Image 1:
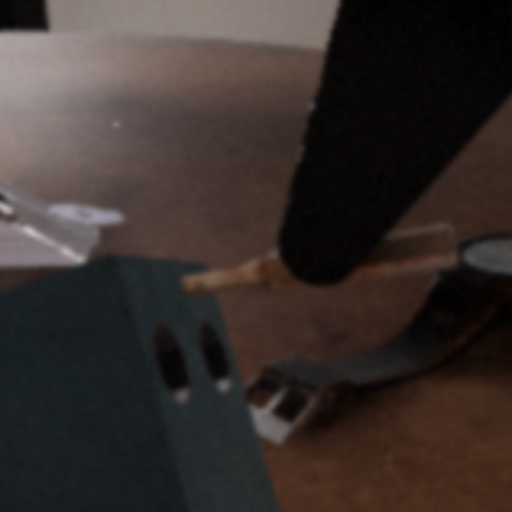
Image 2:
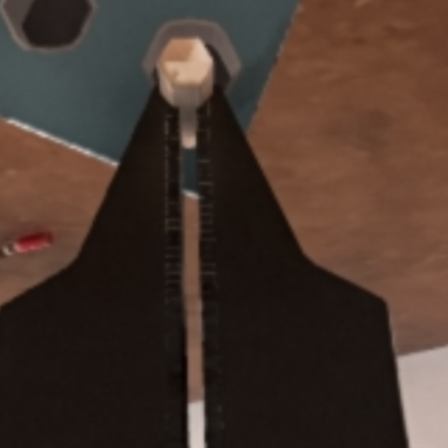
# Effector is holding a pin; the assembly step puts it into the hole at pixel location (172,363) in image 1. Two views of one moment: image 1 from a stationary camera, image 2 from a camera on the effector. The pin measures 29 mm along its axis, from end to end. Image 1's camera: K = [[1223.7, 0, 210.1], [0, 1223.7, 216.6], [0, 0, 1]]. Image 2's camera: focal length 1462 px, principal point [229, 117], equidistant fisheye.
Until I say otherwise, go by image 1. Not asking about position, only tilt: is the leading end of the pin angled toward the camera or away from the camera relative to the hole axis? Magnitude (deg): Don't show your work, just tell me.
4° toward
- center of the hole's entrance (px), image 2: [191, 64]
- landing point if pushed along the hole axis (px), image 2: [189, 138]
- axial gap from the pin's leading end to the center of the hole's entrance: 5 mm
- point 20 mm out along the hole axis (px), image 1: [345, 309]
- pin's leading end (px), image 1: [184, 287]

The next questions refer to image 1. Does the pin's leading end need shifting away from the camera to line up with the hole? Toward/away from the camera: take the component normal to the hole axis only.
yes
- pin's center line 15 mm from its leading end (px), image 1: [322, 265]
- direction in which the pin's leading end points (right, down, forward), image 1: [-0.96, 0.17, 0.20]
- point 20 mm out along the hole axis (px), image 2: [192, 43]

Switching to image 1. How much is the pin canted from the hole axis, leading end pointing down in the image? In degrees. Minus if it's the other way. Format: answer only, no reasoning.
-9

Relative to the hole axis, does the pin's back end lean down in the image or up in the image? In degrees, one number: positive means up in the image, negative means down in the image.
-9
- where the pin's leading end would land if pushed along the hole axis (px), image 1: [145, 300]
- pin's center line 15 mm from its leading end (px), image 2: [187, 101]
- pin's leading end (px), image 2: [189, 136]
